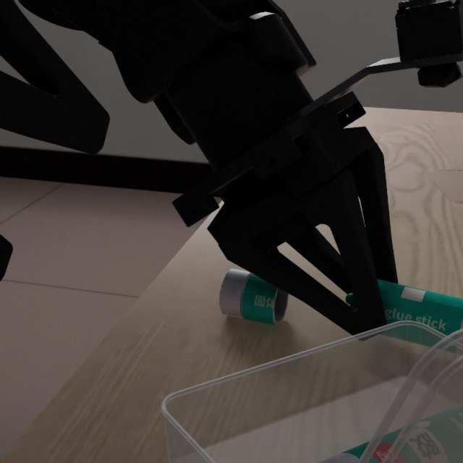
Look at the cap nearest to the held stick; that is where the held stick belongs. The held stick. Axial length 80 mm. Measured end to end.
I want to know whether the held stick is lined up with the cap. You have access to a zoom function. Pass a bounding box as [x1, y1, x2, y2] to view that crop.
[203, 190, 463, 450]
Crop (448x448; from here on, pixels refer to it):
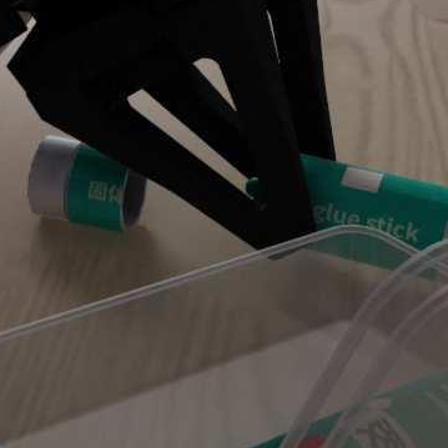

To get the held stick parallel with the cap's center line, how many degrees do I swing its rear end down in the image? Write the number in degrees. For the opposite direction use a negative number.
-3

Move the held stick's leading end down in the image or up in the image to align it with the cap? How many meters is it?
Down, 0.0073 m

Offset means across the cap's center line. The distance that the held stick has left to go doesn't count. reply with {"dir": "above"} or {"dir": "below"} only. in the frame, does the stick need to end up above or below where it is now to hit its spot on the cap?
{"dir": "below"}

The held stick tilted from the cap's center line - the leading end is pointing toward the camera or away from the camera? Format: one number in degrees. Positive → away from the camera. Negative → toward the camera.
0
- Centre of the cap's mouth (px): (134, 191)
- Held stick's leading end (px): (245, 185)
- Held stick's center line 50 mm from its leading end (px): (427, 228)
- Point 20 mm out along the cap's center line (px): (201, 204)
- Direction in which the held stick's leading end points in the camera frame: [-0.91, -0.19, 0.36]
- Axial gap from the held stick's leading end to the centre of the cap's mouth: 0.0318 m
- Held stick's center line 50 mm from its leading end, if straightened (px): (429, 218)
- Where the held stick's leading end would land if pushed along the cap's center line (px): (137, 166)
